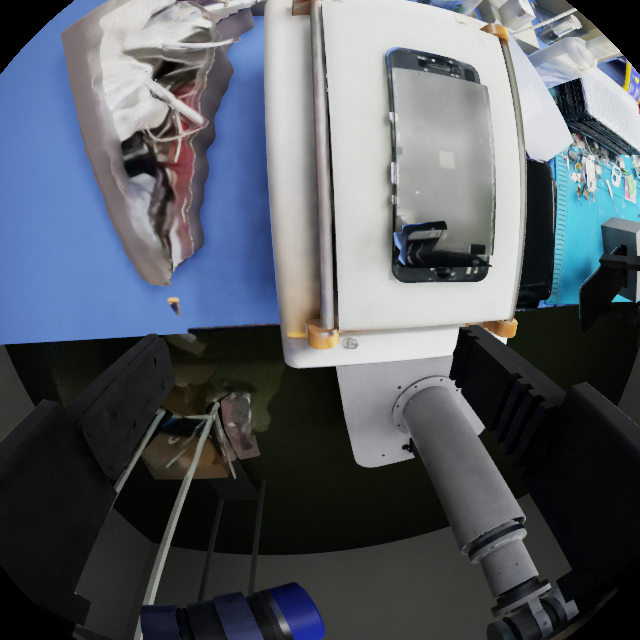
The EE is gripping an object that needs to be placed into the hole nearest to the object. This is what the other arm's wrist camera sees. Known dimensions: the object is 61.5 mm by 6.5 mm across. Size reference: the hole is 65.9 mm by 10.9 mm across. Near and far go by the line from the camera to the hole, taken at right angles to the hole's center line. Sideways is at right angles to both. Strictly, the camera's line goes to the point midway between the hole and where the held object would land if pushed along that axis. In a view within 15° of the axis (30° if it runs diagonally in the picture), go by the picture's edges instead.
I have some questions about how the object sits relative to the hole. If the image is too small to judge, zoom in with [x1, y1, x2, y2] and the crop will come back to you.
[510, 190, 640, 320]
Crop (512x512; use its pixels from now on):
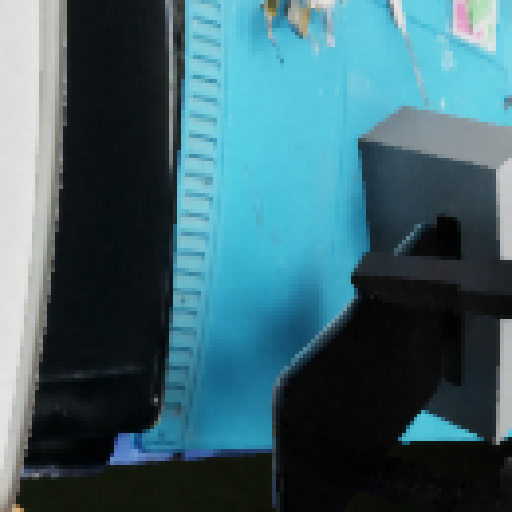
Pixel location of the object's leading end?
(435,301)
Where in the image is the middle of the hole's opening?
(451,301)
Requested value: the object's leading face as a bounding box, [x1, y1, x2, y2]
[424, 223, 443, 375]
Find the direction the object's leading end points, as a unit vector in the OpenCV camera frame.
[0.87, -0.49, -0.02]
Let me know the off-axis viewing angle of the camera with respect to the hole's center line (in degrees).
38.1
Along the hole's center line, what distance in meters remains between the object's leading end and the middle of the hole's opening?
Can't tell exactly at this size: about 0.0000 to 0.0410 m. A closer look would settle it.
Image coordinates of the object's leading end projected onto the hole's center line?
(421,330)
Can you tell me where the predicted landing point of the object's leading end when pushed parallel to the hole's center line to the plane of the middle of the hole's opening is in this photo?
(465,273)
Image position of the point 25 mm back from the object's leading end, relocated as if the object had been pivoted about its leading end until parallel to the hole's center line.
(404,330)
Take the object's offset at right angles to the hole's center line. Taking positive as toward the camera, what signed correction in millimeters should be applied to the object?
-14.0 mm
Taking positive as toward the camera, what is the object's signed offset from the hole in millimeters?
+14.0 mm
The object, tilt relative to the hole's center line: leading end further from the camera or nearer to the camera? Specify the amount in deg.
5.3° further
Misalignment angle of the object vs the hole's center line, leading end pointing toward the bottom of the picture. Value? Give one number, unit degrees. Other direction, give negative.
-4.7
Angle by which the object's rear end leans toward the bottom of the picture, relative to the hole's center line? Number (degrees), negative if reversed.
4.7
